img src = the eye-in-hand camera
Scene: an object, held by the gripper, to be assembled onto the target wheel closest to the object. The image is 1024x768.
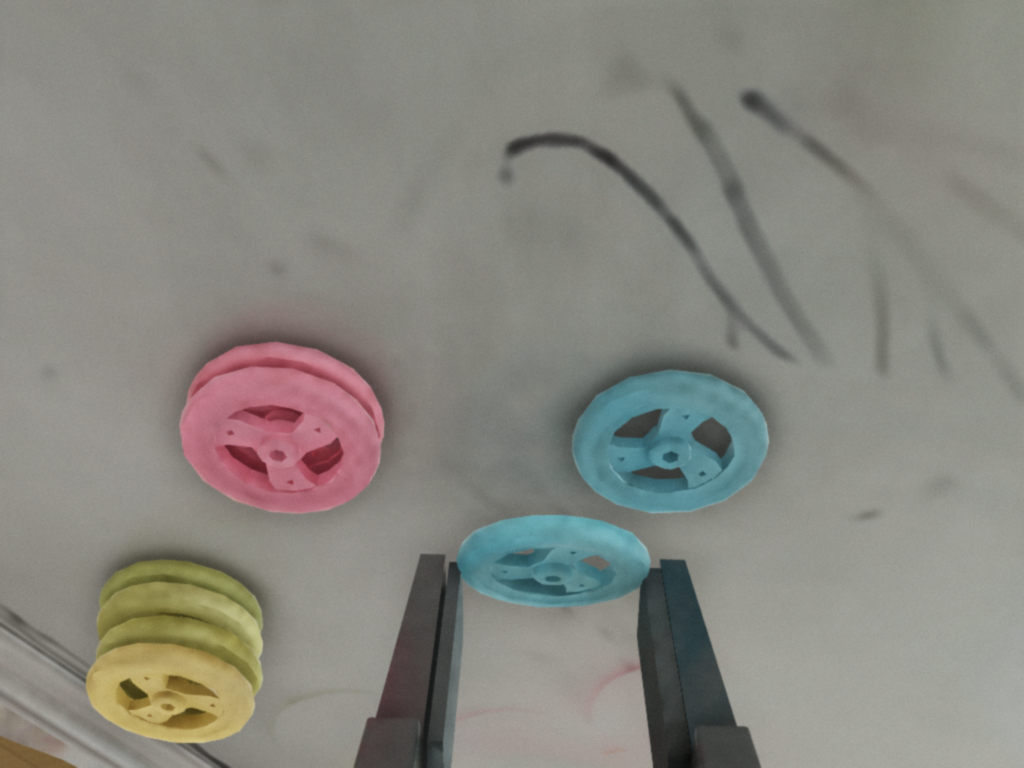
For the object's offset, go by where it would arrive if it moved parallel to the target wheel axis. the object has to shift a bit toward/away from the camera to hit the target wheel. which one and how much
toward, 13 mm

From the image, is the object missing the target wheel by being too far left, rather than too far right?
Yes

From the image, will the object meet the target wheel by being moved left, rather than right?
No

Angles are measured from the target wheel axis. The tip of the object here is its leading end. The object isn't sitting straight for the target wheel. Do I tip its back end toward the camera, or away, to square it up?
Toward

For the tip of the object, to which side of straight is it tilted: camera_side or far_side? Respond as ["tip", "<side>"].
["tip", "camera_side"]

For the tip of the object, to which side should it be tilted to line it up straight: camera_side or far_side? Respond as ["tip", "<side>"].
["tip", "far_side"]
